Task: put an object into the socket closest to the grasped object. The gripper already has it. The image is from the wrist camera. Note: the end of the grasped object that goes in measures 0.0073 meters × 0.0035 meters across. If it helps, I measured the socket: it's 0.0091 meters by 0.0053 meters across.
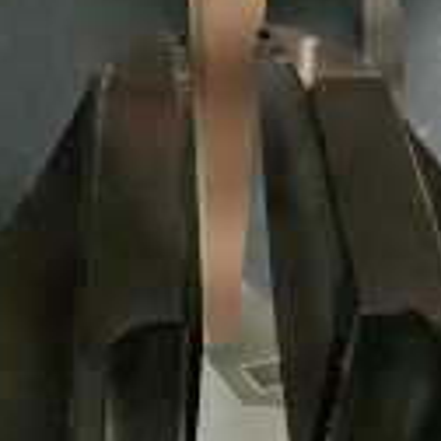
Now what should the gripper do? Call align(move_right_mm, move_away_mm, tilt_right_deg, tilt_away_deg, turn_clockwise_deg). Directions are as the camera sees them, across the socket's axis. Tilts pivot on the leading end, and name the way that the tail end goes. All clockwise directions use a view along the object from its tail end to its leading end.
align(9.1, -4.1, 0, -1, 7)

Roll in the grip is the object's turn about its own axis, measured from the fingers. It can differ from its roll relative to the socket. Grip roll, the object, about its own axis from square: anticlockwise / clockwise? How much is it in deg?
anticlockwise, 28°

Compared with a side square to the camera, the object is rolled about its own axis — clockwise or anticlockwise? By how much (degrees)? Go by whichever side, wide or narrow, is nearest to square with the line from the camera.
anticlockwise, 32°

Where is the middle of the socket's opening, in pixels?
(284, 370)

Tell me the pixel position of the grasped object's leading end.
(216, 340)

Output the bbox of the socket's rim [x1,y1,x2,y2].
[243, 352, 324, 389]

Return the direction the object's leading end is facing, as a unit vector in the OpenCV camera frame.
[-0.01, 0.97, 0.26]

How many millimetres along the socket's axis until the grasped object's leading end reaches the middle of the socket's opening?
2 mm

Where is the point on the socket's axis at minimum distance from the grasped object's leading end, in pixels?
(285, 360)

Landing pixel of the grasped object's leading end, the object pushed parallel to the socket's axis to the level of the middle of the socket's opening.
(216, 350)
